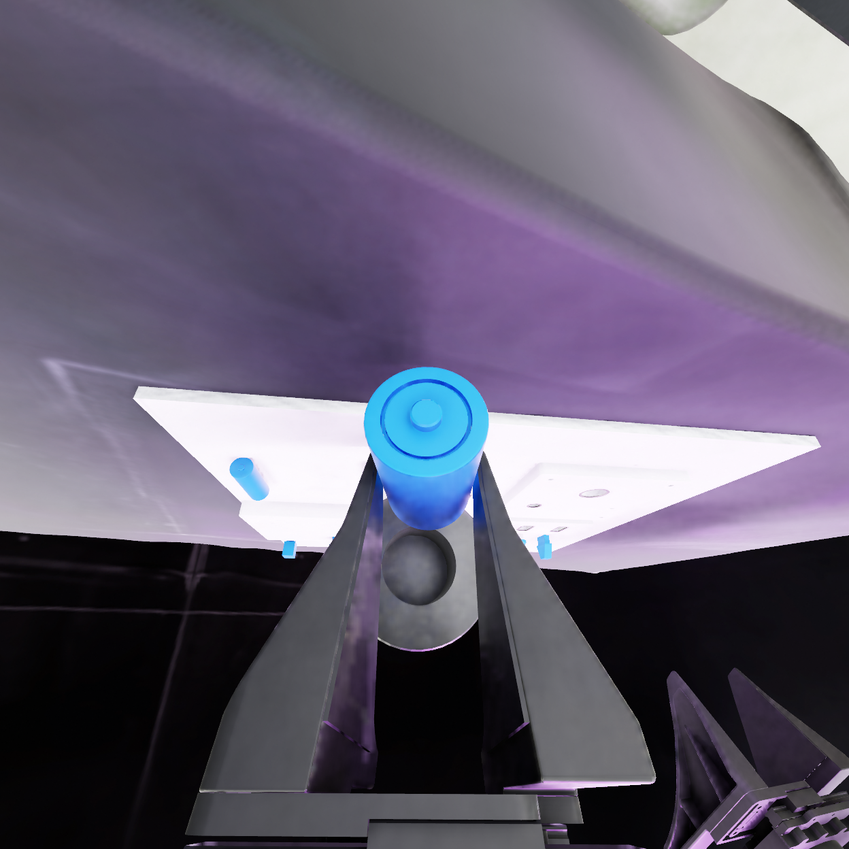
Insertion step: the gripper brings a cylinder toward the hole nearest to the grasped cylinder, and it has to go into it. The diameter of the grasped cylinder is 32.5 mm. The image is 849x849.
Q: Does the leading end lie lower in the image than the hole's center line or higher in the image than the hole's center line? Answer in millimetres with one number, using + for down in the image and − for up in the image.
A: -23
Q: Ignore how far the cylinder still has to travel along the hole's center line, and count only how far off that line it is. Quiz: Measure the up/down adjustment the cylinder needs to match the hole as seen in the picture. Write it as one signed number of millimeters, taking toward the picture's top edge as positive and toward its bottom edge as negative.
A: -23 mm
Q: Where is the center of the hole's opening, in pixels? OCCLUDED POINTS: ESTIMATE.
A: (419, 563)
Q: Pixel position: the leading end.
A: (428, 488)
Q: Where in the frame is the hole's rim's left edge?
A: (381, 562)
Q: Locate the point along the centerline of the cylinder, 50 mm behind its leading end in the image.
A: (426, 431)
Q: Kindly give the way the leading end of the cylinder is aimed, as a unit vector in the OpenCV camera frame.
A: [0.01, 0.47, 0.88]
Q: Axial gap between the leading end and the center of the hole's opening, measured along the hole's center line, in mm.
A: Unclear when looking along the axis: roughly 29 to 48 mm. A look from the side would help.
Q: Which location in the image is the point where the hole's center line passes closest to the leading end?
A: (431, 549)
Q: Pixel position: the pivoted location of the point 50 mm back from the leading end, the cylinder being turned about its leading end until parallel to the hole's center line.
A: (453, 431)
